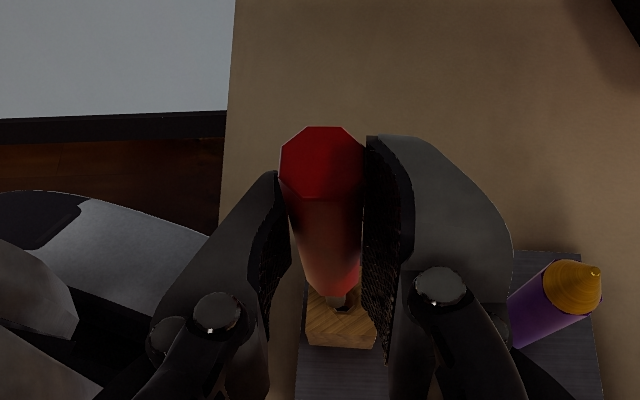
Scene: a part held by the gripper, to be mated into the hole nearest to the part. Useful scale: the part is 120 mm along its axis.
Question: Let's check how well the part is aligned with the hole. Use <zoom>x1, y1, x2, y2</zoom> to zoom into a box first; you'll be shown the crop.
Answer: <zoom>280, 230, 380, 330</zoom>
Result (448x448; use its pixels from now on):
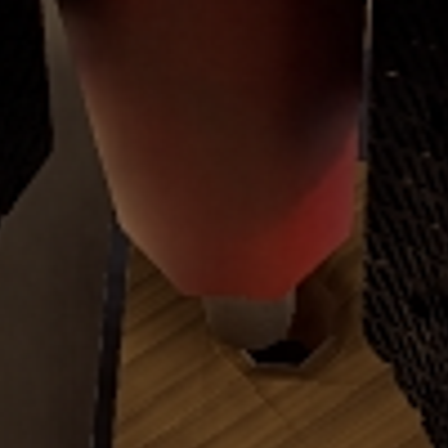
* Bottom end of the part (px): (249, 308)
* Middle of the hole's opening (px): (280, 307)
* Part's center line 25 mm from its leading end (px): (242, 238)
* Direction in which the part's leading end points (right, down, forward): [0.05, 0.42, 0.91]
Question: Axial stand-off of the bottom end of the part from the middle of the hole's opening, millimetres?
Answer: Unclear from nearly end-on: about 0 to 4 mm. A look from the side would settle it.
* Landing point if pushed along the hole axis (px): (249, 312)
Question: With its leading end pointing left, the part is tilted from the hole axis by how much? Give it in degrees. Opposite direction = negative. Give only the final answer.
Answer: -0.9
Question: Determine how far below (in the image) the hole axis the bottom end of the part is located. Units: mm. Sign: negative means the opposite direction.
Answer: 0.4
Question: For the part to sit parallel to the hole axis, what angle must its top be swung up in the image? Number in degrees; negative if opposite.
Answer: 0.7
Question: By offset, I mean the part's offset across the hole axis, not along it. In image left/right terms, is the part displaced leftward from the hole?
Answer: Yes
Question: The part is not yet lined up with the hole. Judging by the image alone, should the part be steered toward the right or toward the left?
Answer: Toward the right
